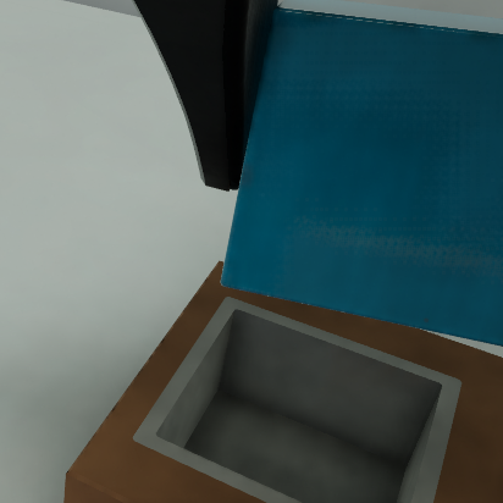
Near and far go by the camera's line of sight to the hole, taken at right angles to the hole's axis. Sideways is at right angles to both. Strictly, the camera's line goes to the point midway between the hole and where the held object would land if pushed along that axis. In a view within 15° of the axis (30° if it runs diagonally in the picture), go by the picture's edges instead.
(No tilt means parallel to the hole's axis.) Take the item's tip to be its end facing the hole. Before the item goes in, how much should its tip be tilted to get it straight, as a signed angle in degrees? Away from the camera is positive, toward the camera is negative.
+14°
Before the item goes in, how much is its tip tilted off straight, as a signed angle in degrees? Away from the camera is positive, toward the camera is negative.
-14°
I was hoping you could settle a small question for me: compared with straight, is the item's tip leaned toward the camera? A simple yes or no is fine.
Yes
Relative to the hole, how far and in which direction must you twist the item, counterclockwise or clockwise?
Twist it 12° clockwise.
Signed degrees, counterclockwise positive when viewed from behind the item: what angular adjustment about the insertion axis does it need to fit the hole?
-12
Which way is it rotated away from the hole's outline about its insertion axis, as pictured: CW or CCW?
CCW
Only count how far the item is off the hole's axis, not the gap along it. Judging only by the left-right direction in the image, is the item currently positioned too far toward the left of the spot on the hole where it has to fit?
No
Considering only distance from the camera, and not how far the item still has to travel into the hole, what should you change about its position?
Move it closer to the camera
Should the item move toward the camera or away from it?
toward
